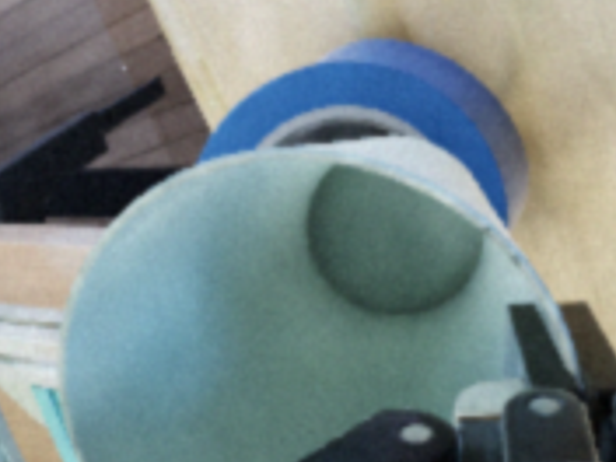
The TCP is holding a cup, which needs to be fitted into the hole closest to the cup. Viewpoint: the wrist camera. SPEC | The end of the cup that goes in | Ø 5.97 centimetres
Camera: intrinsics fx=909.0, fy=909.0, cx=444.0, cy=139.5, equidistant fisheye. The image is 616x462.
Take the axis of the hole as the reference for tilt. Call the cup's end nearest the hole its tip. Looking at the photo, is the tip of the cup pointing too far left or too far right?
It's pointing too far right.
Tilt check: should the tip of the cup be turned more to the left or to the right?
left
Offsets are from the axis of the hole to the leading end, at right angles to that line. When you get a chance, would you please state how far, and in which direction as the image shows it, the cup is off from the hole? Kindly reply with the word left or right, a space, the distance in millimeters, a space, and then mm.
right 15.4 mm
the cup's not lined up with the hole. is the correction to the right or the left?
to the left
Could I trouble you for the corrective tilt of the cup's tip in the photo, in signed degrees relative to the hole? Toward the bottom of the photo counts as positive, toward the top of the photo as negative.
+13.8°
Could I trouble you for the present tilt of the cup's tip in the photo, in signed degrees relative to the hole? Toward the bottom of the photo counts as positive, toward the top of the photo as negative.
-13.8°
